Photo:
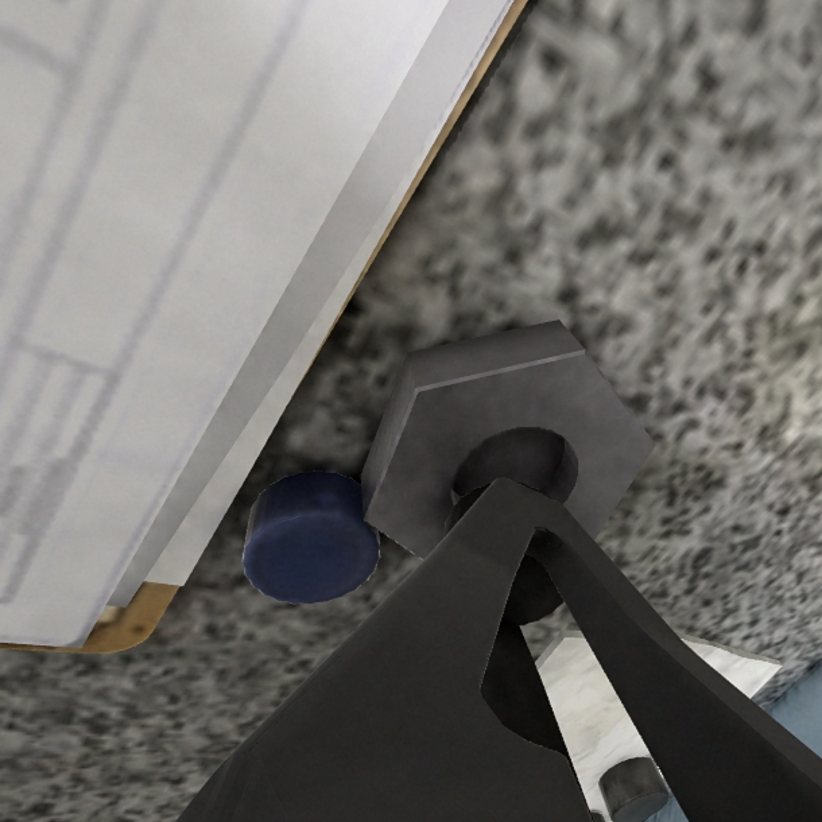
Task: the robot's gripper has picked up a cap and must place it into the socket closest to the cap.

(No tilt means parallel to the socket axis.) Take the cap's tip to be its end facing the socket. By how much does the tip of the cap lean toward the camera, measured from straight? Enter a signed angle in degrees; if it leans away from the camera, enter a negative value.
-11°

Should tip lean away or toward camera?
toward

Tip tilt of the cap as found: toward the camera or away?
As found, the tip is tilted 11° away from the camera.

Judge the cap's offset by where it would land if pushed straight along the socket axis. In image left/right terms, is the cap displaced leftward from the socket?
Yes

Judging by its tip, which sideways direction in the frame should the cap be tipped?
Left

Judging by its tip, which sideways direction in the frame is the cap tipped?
Right

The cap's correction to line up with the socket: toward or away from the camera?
Toward
